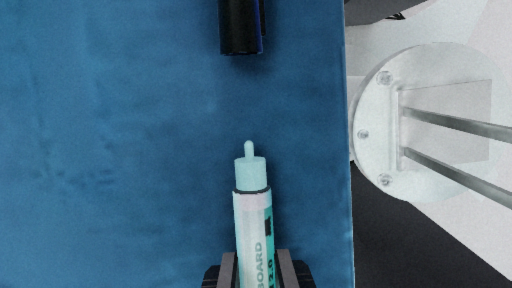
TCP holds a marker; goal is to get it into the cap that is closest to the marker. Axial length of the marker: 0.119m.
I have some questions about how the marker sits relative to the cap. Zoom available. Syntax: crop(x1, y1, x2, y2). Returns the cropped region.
crop(110, 10, 380, 280)
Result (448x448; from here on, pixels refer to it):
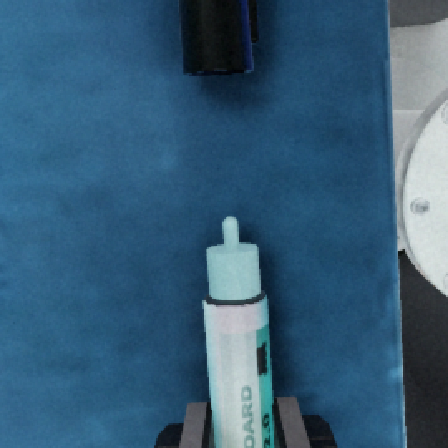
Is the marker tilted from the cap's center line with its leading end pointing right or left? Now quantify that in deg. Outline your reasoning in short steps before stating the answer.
Leading end at (230, 216)
50 mm back along its center line: (242, 408)
If it were straight, that would be at (243, 401)
The difference has a component of 1.3 px left
At about 3.85 px/mm, that's 1.3 / 3.85 = 0.3 mm
Its rear end leans asin(0.3 / 50) = 0° that way
So: 0°
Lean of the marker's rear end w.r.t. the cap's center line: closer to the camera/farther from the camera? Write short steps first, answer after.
Leading end at (230, 216)
50 mm back along its center line: (242, 408)
If it were straight, that would be at (243, 401)
The difference has a component of 7.1 px closer to the camera
At about 2.16 px/mm, that's 7.1 / 2.16 = 3.3 mm
Its rear end leans asin(3.3 / 50) = 4° that way, so its leading end points farther from the camera
So: Closer
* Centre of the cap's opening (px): (218, 73)
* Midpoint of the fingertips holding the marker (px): (244, 447)
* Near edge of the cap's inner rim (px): (217, 70)
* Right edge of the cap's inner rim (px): (248, 71)
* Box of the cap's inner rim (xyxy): [187, 70, 248, 75]
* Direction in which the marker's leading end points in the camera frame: [-0.06, -0.99, -0.15]
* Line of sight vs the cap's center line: 86°
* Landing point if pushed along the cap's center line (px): (219, 72)
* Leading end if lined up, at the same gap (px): (228, 216)
